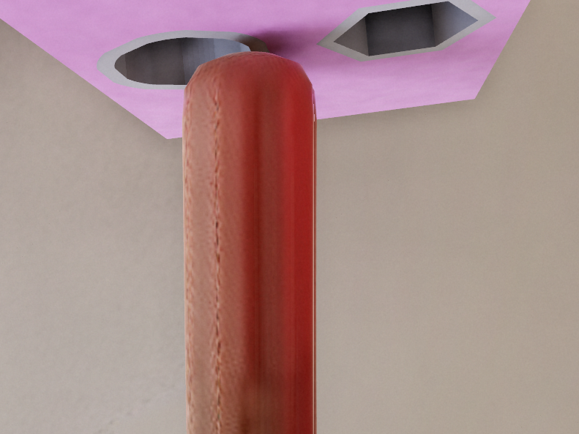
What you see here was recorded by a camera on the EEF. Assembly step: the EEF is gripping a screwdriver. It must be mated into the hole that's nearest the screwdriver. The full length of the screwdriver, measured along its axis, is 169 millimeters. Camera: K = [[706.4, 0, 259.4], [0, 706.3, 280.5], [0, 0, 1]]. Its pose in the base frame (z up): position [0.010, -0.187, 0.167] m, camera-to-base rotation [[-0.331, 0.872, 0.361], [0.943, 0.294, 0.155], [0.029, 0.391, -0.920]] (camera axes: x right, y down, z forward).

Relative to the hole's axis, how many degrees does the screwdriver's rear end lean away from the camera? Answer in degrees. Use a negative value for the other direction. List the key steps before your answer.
If it were straight, the screwdriver would be seen about 71° from end-on
It's seen about 77° from end-on
Its rear end leans 77 - 71 = 6° farther from the camera, so its leading end points closer to the camera
So: 6
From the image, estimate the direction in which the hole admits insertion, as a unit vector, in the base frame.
[-0.83, -0.38, -0.41]
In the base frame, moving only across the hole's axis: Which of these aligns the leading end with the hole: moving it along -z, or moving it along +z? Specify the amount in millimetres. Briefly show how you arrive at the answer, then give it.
Move right ≈ -8.8 mm, along [-0.40, 0.92, -0.04]
Move farther from the camera ≈ 4.0 mm, along [0.39, 0.13, -0.91]
z: -8.8 × -0.04 + 4.0 × -0.91 = -3.3 mm
So: 3.3 mm -z
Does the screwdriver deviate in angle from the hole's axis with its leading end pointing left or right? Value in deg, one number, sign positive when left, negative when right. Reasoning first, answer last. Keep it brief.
Leading end at [250, 54]
30 mm back along its center line: [251, 279]
If it were straight, that would be at [271, 278]
The difference has a component of 18.7 px left
At about 7.44 px/mm, that's 18.7 / 7.44 = 2.5 mm
Its rear end leans asin(2.5 / 30) = 5° that way, so its leading end points right
So: -5
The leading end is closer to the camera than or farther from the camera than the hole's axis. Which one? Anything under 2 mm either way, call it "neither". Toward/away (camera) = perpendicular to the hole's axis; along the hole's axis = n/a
Closer
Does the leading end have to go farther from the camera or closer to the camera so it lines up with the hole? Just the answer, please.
Farther
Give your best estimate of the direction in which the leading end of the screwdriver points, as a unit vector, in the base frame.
[-0.89, -0.31, -0.32]
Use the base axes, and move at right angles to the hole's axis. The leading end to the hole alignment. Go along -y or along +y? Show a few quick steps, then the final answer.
Move right ≈ -8.8 mm, along [-0.40, 0.92, -0.04]
Move farther from the camera ≈ 4.0 mm, along [0.39, 0.13, -0.91]
y: -8.8 × 0.92 + 4.0 × 0.13 = -7.6 mm
So: -y
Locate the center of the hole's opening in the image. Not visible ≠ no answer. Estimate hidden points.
[185, 63]
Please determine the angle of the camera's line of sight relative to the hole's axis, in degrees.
71
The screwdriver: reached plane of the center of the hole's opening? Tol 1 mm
Yes
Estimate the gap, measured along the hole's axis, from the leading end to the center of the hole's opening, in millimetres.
0.9
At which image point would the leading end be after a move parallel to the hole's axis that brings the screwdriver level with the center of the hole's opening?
[249, 48]
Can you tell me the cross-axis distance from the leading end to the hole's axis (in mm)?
9.7
